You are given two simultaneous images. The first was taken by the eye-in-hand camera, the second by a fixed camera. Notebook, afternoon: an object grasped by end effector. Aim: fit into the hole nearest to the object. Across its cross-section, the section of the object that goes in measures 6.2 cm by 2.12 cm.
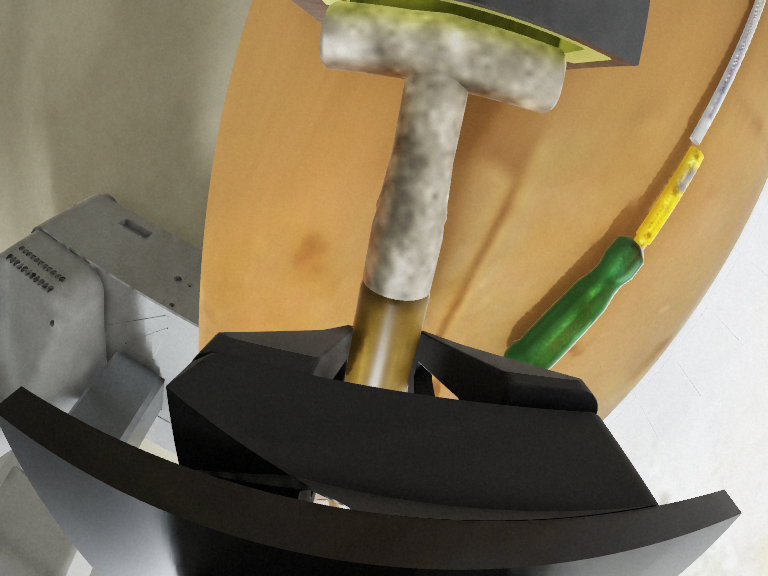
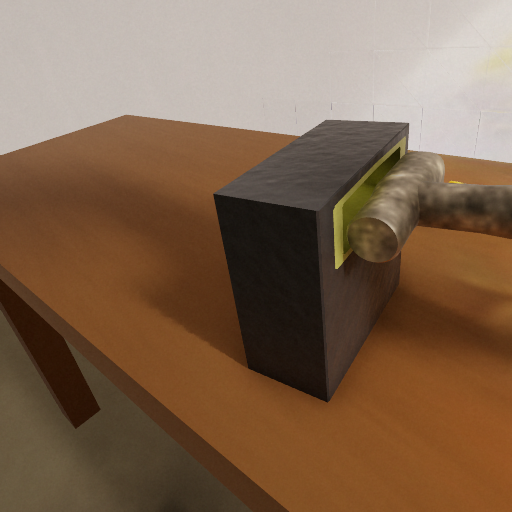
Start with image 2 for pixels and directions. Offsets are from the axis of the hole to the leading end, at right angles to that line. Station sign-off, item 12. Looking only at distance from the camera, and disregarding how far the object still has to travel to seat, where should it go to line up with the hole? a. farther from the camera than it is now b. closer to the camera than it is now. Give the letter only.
a

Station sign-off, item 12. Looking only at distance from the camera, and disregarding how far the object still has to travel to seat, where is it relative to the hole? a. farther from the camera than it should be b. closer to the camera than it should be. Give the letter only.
b

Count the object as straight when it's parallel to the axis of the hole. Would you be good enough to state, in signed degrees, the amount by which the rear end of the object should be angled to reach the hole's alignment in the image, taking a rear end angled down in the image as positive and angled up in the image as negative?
+2.8°

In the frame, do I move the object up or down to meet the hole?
up

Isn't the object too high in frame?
No
